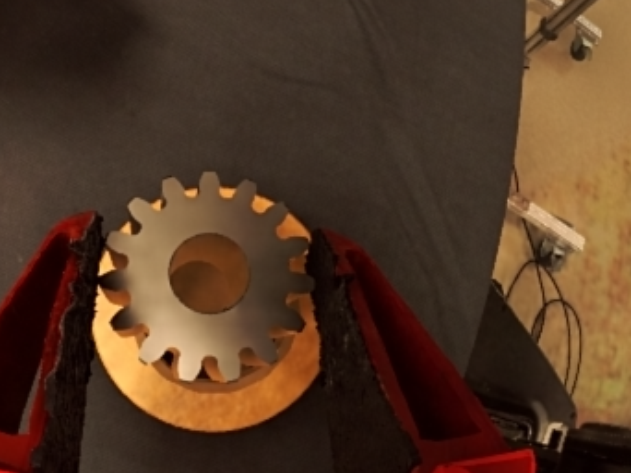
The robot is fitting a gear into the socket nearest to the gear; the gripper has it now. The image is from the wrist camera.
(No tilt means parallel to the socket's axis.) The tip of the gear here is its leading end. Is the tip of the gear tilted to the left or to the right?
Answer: The tip is tilted to the left.

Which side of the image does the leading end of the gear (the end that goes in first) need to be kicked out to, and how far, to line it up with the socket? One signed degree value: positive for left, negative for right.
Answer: -4°

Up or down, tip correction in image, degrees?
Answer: Up 4°

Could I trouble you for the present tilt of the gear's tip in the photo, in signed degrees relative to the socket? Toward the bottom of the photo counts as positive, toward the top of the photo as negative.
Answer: +4°

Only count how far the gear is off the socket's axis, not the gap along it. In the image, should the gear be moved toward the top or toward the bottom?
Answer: Bottom

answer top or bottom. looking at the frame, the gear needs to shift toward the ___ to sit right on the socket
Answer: bottom

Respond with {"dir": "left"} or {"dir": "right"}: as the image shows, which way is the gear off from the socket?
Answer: {"dir": "left"}
